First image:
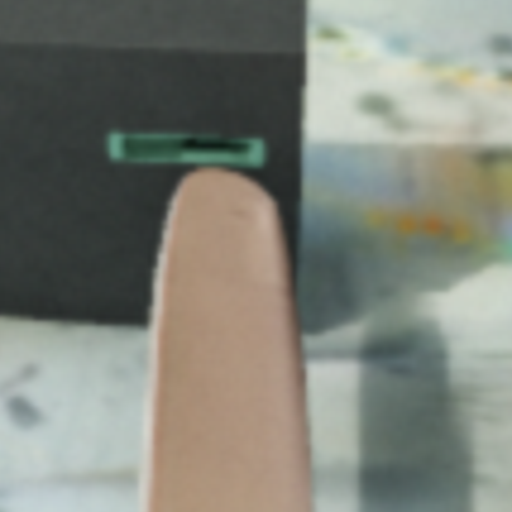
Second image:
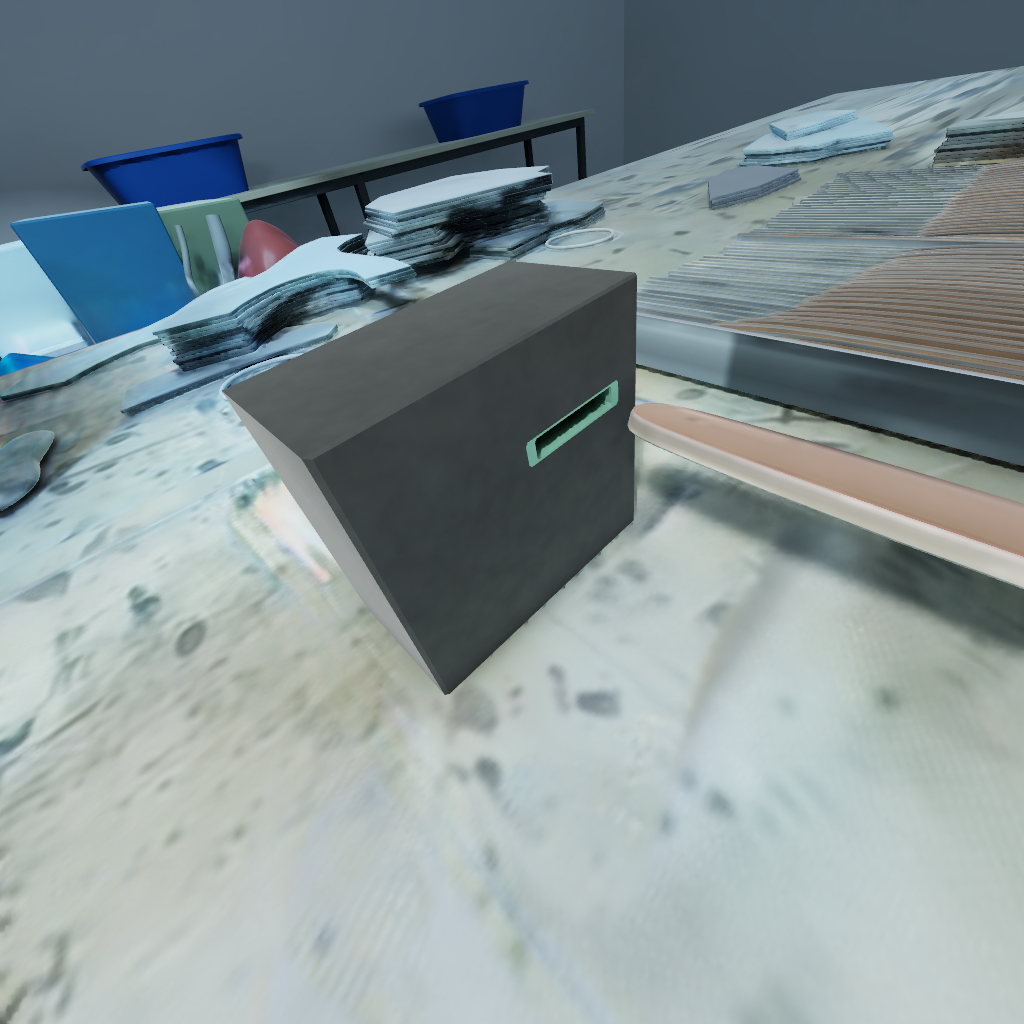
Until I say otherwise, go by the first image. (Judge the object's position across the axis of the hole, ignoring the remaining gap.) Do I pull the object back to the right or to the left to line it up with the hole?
left

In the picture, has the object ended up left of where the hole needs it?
No

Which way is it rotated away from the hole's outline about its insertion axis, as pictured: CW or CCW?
CW

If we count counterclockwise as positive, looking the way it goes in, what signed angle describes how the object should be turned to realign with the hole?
21°

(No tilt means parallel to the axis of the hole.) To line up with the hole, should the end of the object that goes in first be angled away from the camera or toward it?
away

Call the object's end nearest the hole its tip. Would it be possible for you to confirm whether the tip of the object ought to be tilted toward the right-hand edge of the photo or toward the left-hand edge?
It ought to be tilted toward the right-hand edge.

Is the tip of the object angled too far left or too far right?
Too far left

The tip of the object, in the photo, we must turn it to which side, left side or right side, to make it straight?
right

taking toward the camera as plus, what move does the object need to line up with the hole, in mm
-1 mm
